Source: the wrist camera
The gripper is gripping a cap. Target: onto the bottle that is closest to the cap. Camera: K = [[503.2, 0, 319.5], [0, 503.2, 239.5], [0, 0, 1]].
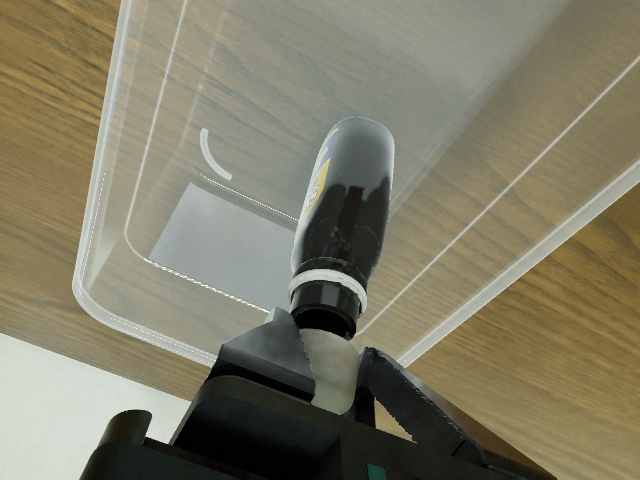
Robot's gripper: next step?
Shift the cap 0.003 m closer to the camera. Then push it straight on.

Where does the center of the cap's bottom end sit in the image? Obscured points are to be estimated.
(316, 354)

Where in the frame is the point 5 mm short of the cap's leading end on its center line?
(314, 367)

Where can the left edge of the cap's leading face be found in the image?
(274, 346)

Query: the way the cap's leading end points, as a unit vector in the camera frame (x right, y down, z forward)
[0.16, -0.68, 0.72]

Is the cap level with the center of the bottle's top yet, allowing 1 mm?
no

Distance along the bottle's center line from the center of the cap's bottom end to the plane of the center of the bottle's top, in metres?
0.010 m

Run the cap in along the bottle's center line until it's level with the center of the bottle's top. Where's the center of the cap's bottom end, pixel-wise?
(321, 331)
